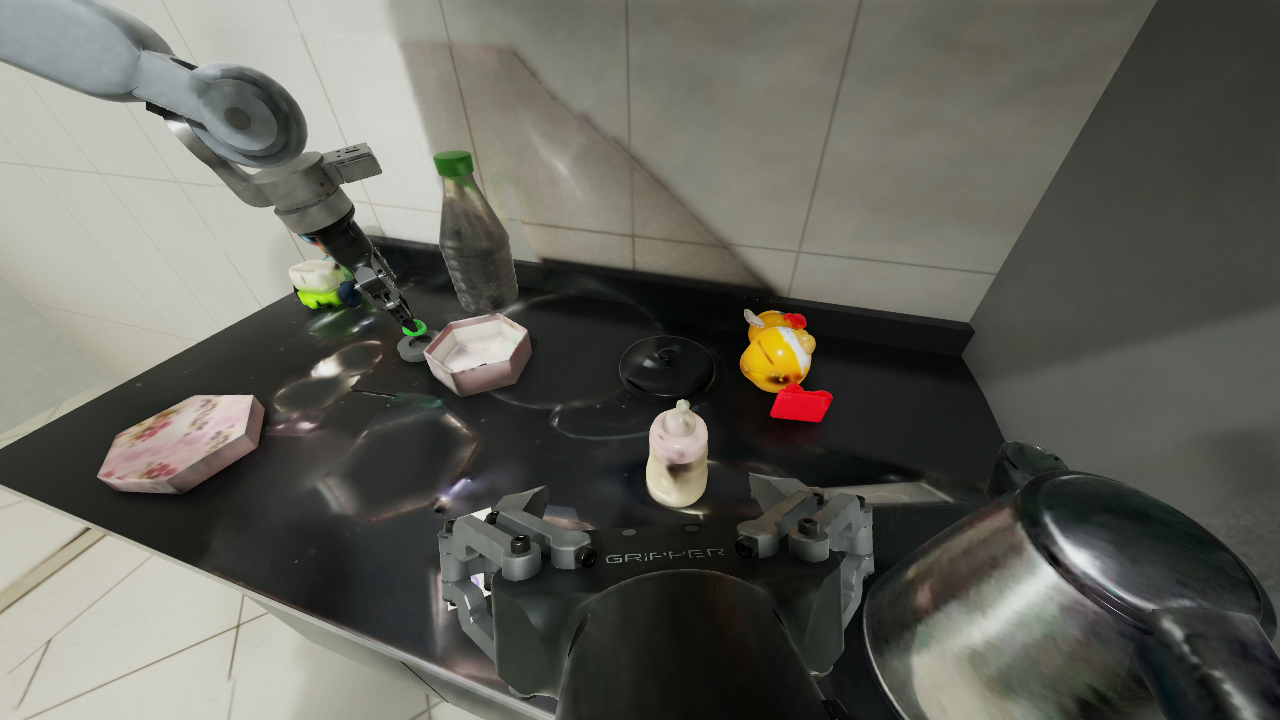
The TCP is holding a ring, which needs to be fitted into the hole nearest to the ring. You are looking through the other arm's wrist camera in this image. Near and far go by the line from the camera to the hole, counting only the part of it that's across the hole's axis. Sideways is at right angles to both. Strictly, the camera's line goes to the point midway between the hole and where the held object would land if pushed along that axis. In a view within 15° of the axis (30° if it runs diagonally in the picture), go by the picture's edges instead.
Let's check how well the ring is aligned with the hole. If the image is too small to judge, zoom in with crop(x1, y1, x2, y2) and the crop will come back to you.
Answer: crop(360, 290, 460, 390)
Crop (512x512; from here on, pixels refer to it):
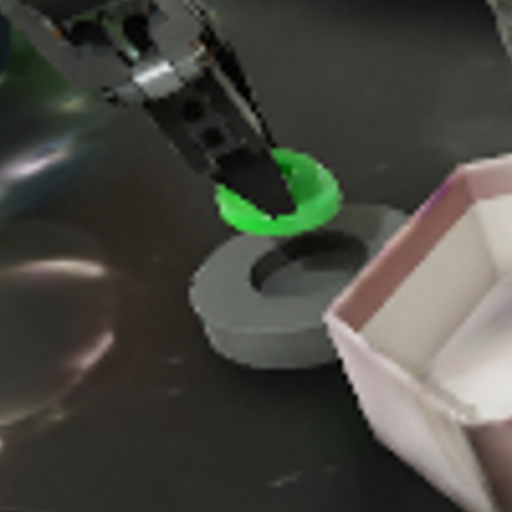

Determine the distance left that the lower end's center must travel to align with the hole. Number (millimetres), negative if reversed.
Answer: -0.7

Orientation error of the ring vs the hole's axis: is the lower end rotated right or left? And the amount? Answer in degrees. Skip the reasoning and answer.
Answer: Left, 11°

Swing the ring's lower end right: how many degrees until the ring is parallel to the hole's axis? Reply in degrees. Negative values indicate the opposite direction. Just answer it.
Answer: 11

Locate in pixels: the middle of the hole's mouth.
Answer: (308, 264)

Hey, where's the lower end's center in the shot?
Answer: (280, 205)

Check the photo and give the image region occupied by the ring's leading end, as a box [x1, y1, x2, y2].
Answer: [220, 175, 340, 236]

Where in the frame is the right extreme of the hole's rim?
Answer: (366, 245)

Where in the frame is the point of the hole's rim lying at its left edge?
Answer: (249, 283)

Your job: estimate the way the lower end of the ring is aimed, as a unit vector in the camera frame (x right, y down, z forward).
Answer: [-0.19, 0.78, 0.59]

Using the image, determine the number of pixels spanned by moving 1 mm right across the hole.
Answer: 3.5

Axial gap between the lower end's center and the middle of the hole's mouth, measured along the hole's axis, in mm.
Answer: 22.7 mm

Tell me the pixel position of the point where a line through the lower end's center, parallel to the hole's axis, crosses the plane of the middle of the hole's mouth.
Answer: (305, 264)
